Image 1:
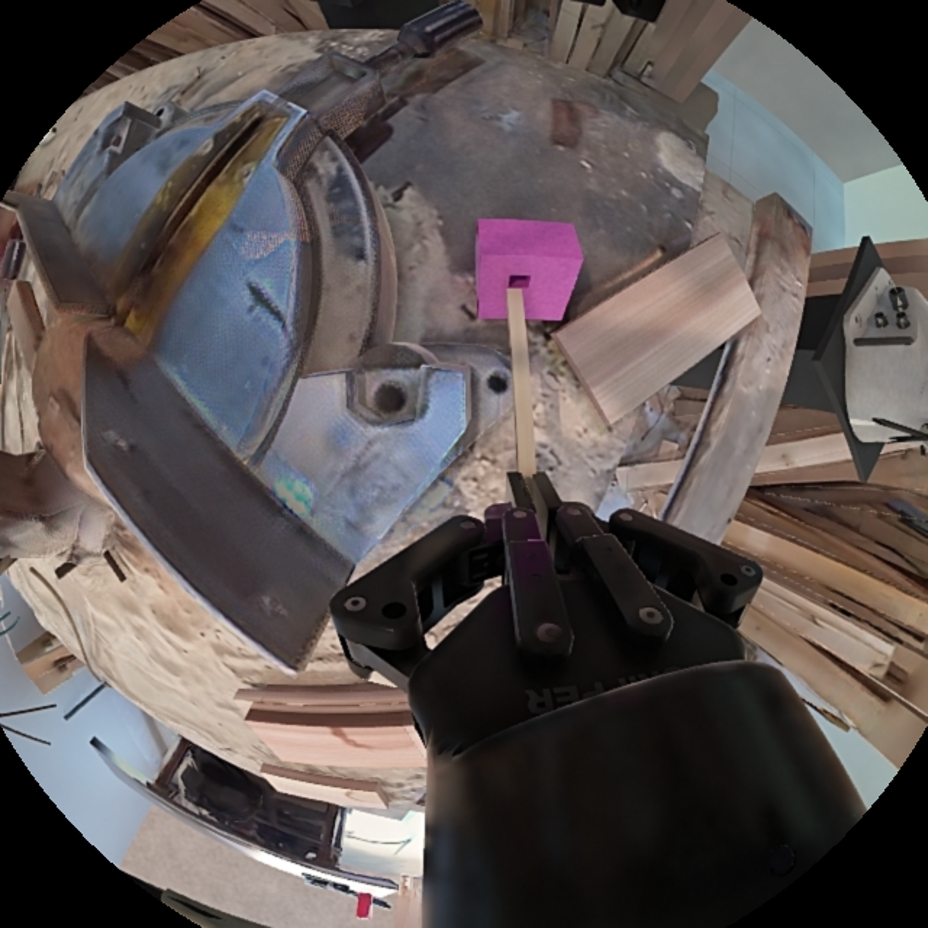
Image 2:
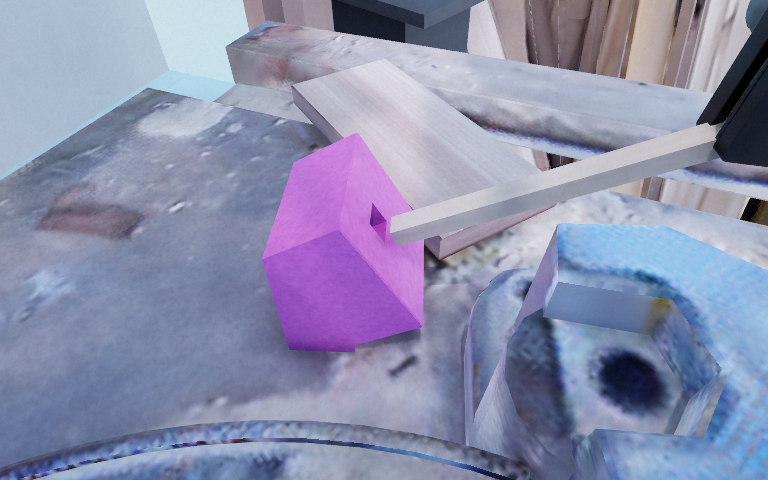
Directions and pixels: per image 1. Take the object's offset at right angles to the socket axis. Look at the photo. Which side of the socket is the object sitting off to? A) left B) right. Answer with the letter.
A
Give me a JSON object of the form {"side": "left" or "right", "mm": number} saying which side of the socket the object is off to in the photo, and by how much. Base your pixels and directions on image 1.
{"side": "left", "mm": 4}
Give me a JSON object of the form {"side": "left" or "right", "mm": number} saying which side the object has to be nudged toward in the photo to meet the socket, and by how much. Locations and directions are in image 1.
{"side": "right", "mm": 4}
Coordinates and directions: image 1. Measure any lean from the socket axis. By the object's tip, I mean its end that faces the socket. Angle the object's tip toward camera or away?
away
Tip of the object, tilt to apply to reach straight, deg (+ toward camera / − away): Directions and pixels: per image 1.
-6°
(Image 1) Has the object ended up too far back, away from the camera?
Yes
